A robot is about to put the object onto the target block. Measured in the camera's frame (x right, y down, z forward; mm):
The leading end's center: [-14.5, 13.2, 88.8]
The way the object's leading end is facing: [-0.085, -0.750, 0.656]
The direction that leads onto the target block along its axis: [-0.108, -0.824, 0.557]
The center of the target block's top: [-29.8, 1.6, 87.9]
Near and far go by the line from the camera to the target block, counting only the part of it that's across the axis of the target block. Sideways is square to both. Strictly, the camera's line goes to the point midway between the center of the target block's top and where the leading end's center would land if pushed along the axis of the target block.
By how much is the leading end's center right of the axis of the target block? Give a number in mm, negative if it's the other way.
15
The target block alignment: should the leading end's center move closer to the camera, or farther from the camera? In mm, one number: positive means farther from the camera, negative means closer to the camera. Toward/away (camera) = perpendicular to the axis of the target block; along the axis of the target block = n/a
-4
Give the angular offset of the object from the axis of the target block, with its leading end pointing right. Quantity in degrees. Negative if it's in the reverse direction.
3
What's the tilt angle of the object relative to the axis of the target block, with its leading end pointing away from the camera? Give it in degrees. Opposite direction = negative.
7
